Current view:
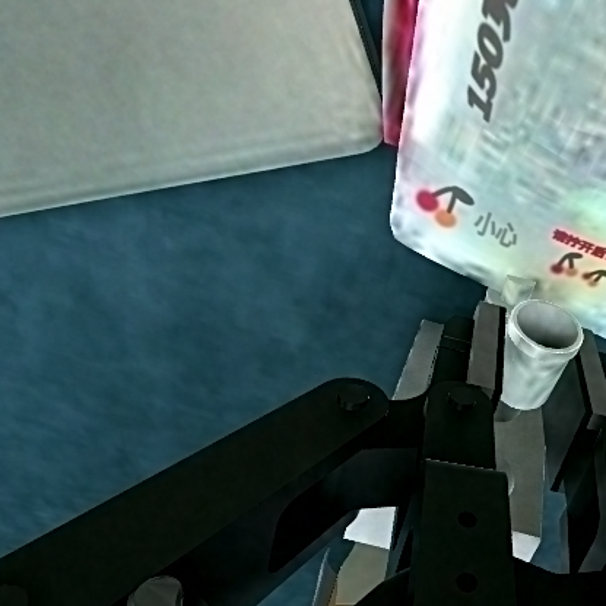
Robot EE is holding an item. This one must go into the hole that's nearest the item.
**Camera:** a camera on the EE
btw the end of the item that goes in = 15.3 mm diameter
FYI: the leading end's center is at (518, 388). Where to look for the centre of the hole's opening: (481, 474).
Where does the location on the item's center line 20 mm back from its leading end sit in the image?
(545, 330)
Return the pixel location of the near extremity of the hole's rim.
(469, 501)
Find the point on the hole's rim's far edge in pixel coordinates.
(491, 449)
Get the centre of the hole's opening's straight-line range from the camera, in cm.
17.0 cm
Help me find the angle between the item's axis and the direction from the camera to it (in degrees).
45°
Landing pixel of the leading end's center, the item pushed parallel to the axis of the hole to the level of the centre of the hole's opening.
(481, 474)
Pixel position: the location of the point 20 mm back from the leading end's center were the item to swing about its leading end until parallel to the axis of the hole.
(545, 326)
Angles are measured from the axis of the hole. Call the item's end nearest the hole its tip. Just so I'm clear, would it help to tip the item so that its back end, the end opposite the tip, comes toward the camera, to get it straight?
No
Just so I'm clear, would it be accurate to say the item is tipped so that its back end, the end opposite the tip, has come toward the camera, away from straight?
Yes
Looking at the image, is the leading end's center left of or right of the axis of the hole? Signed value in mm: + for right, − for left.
0.1
